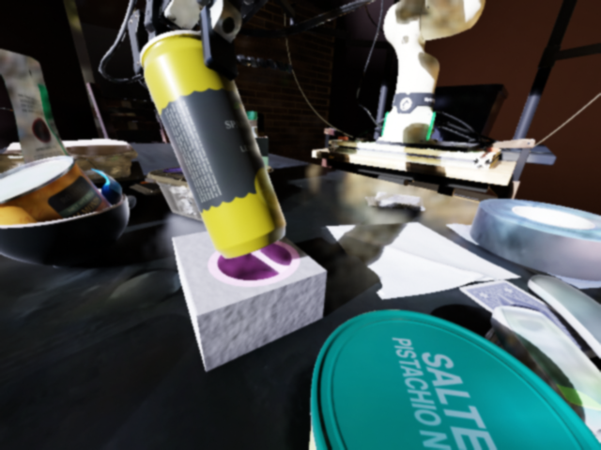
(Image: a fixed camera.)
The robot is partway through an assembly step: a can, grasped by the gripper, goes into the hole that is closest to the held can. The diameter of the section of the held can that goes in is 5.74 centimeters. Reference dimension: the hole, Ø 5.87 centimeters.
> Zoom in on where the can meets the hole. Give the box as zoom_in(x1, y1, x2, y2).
zoom_in(70, 0, 440, 370)
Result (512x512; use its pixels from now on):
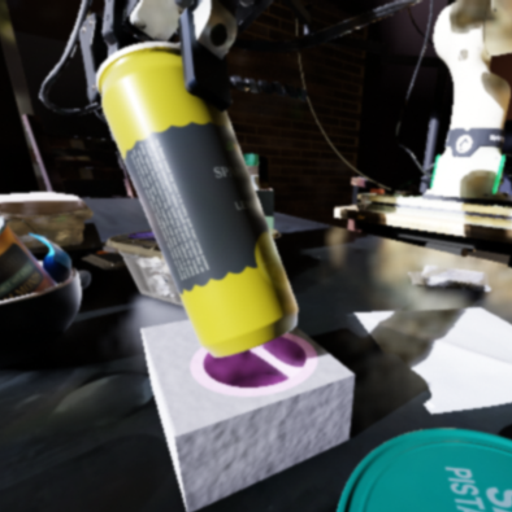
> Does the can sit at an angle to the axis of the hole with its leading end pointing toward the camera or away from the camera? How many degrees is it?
toward, 18.8°
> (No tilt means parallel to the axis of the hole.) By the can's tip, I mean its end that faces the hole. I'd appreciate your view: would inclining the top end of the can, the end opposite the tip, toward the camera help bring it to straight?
Yes
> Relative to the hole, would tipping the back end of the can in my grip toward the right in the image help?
Yes
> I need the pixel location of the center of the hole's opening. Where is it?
[255, 357]
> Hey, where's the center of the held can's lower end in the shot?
[255, 339]
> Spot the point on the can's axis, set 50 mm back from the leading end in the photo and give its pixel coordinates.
[223, 255]
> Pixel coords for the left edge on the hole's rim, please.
[203, 360]
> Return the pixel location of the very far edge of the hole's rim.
[255, 334]
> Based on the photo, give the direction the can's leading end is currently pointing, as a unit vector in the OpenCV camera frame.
[0.33, 0.93, 0.14]
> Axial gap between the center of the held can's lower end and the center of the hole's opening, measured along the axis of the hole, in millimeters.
12.1 mm
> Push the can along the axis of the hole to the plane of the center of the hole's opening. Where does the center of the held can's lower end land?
[256, 357]
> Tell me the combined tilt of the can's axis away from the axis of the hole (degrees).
25.9°
